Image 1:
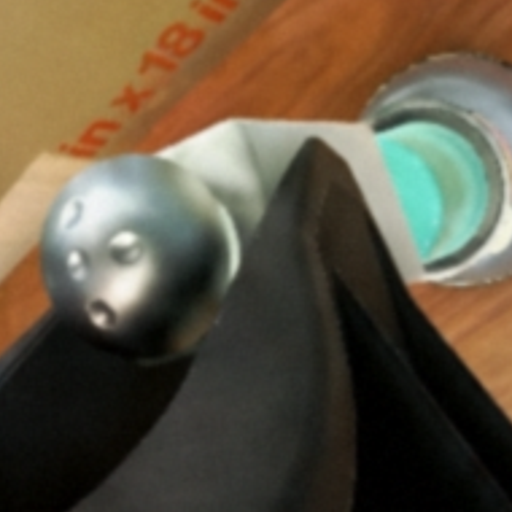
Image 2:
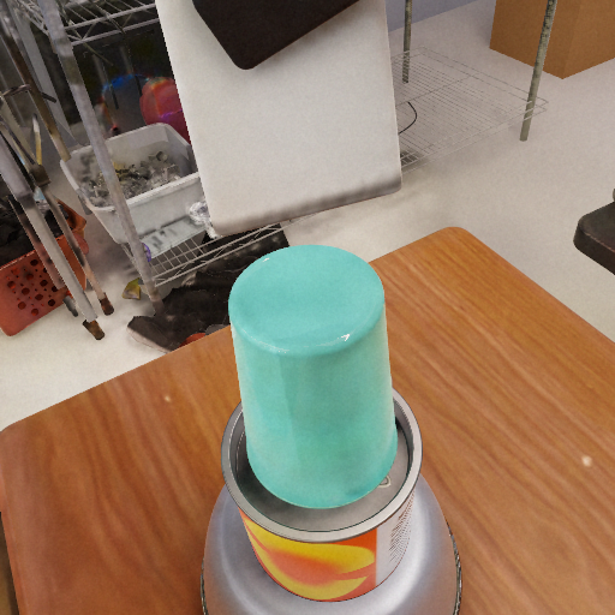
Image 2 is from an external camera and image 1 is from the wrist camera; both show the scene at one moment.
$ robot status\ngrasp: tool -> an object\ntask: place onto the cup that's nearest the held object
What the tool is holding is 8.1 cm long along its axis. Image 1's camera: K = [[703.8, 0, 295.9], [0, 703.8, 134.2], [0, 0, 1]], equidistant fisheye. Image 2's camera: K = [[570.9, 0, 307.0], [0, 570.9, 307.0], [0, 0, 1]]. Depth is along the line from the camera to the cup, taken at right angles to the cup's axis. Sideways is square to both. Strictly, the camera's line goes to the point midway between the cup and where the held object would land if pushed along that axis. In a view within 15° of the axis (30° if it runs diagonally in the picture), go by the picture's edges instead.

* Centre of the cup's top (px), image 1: (369, 210)
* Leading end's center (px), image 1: (326, 226)
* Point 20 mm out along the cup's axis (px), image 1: (347, 218)
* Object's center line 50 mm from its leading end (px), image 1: (211, 245)
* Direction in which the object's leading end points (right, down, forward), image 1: [0.39, 0.06, 0.92]
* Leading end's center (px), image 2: (292, 166)
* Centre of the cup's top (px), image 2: (305, 291)
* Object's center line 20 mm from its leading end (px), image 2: (274, 67)
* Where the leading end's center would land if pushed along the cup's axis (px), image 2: (306, 291)
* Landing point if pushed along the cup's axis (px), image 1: (369, 211)

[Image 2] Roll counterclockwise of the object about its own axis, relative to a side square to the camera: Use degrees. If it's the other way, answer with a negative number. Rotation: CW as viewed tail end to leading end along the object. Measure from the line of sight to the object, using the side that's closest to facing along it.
6

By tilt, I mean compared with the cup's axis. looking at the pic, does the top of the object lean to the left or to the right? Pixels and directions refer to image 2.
left

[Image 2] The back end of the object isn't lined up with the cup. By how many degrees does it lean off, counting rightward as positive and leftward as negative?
-3°

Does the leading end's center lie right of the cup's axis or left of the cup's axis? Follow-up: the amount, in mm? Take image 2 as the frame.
Right, 0.2 mm

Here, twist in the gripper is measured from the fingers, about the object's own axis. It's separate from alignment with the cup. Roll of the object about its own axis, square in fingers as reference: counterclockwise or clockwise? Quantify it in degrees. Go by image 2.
Clockwise, 1 degree
